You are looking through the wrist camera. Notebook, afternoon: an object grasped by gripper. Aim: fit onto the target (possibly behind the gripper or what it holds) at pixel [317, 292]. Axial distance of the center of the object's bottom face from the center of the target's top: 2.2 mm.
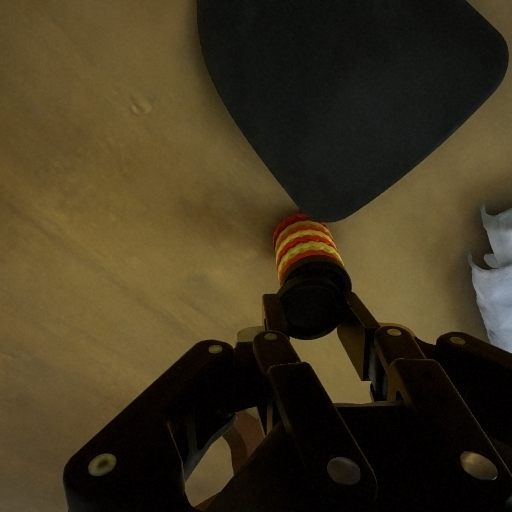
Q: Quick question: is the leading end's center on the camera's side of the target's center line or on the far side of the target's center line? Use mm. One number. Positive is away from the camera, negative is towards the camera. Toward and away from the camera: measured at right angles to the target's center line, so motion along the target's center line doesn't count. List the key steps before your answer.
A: Leading end at (307, 304), target at (317, 292)
Gap along the axis ≈ 2.2 mm
Pushed straight on, it lands at (306, 301)
Its miss has a component of 5.9 px away from the camera
Scale that way ≈ 1.78 px/mm
Offset = 5.9 / 1.78 = 3.3 mm
Answer: 3.3
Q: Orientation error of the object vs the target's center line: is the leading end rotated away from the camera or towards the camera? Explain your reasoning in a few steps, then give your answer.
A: If it were straight, the object would be seen about 38° from end-on
It's seen about 34° from end-on
Its rear end leans 38 - 34 = 4° towards the camera, so its leading end points away from the camera
Answer: Away
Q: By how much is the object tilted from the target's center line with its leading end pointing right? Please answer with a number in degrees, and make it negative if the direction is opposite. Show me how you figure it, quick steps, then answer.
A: Leading end at (307, 304)
10 mm back along its center line: (311, 316)
If it were straight, that would be at (311, 317)
The difference has a component of 0.9 px right
At about 2.34 px/mm, that's 0.9 / 2.34 = 0.4 mm
Its rear end leans asin(0.4 / 10) = 2° that way, so its leading end points left
Answer: -2
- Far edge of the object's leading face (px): (315, 330)
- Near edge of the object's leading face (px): (298, 275)
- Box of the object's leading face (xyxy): [273, 273, 341, 331]
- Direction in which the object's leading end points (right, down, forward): [-0.06, -0.42, 0.90]
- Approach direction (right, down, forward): [-0.04, -0.48, 0.87]
